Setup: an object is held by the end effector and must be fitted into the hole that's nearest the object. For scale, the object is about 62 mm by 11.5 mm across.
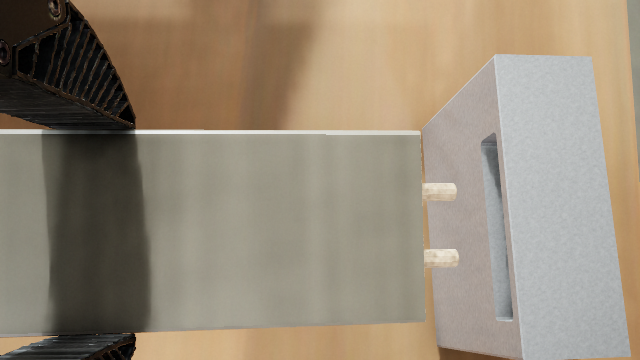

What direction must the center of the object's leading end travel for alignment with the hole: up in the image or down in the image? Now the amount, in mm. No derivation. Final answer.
0.5 mm down

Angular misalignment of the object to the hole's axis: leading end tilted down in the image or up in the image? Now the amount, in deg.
0 degrees

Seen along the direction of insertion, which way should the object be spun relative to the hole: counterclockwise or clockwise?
It should be spun counterclockwise.

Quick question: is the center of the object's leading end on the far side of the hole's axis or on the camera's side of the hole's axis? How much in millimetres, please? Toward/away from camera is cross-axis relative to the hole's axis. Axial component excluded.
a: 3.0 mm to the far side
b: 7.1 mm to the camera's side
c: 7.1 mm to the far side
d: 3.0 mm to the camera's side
b

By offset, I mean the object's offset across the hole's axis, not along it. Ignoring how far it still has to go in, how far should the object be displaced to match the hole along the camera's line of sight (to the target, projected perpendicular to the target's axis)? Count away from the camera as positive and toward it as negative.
+7.1 mm
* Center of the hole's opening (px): (495, 225)
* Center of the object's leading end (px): (455, 224)
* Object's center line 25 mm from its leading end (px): (382, 226)
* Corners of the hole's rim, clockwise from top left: (480, 141), (495, 130), (513, 321), (496, 320)
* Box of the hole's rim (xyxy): [480, 130, 513, 321]
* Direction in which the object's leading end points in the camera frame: [0.99, -0.01, 0.12]
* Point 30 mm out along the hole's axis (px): (412, 226)
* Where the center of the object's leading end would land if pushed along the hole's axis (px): (504, 224)
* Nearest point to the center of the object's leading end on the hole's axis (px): (448, 226)
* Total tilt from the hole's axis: 1 degree
